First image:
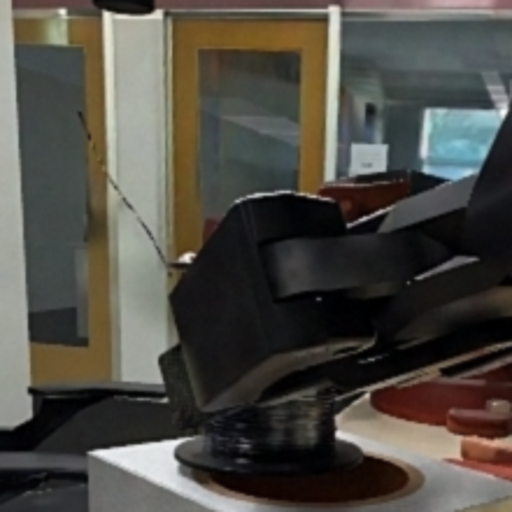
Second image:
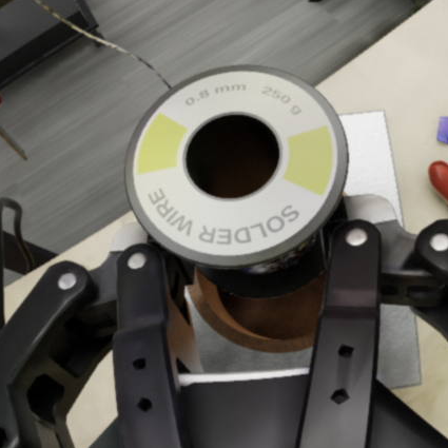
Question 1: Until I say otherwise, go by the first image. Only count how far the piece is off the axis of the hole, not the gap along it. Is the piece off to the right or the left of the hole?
It's off to the left.

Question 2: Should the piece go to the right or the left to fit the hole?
It should go to the right.

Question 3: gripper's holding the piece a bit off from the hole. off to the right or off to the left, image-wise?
to the left

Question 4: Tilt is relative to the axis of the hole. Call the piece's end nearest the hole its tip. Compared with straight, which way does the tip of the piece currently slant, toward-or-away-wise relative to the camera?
Toward the camera

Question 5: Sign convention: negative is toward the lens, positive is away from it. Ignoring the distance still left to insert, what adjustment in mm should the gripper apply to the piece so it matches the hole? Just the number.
-7

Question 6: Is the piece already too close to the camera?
No

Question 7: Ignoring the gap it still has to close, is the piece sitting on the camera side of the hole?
No
